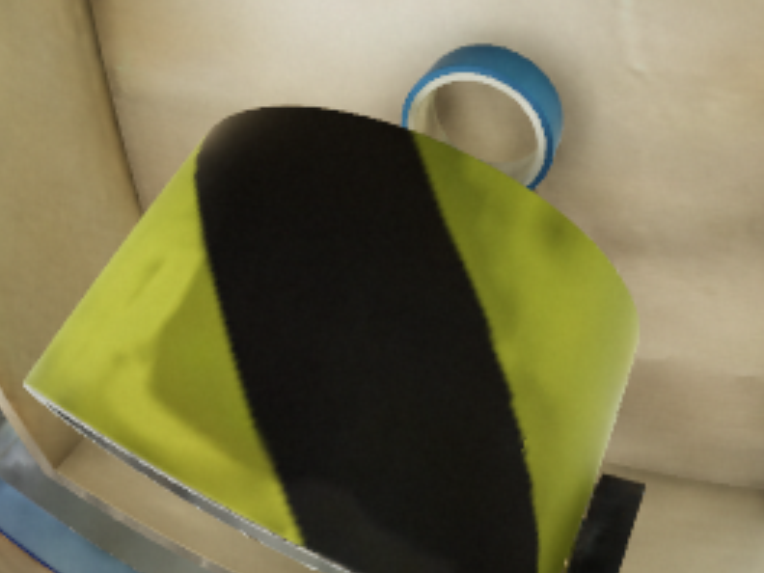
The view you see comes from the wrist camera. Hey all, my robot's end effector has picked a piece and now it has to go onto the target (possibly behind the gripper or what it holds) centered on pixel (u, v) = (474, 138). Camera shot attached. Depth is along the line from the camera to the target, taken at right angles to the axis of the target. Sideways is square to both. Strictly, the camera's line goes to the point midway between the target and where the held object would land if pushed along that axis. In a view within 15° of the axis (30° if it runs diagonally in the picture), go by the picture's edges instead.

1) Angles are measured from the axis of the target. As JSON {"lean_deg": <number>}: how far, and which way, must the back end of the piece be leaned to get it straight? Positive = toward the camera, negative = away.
{"lean_deg": 16}
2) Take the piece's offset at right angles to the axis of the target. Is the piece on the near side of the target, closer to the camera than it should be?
No
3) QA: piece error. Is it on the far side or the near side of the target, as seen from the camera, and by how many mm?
Far side, 7.9 mm
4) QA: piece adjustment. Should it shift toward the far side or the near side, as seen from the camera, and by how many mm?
Near side, 7.9 mm
